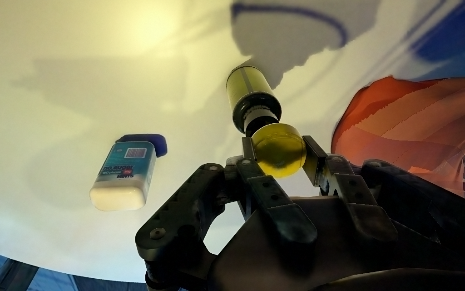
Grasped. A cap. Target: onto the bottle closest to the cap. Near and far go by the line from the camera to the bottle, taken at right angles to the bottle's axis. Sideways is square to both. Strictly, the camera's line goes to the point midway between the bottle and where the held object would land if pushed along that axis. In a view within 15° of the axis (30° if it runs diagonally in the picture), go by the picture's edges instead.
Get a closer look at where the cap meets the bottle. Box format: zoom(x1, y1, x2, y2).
zoom(220, 70, 340, 190)
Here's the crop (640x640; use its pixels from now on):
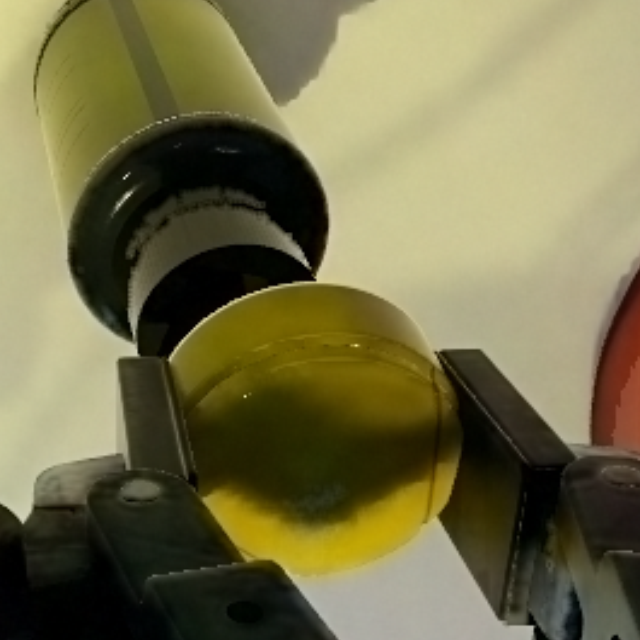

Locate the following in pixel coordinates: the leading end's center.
(294, 398)

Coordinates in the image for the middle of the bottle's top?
(230, 327)

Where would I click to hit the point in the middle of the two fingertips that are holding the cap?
(292, 414)

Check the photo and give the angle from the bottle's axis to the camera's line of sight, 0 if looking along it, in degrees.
37

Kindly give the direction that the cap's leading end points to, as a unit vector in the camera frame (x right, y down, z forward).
[-0.03, -0.64, 0.77]

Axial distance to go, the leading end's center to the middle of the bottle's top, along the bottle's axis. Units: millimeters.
33 mm

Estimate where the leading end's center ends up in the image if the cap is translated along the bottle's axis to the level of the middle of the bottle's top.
(243, 274)

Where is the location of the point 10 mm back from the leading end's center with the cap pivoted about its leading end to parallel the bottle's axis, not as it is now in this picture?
(313, 443)

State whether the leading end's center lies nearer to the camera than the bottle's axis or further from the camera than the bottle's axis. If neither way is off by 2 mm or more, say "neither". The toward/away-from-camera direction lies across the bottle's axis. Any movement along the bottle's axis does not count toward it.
Nearer

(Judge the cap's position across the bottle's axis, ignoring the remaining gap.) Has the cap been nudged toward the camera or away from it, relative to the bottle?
Toward it

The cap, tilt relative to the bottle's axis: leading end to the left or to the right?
Right
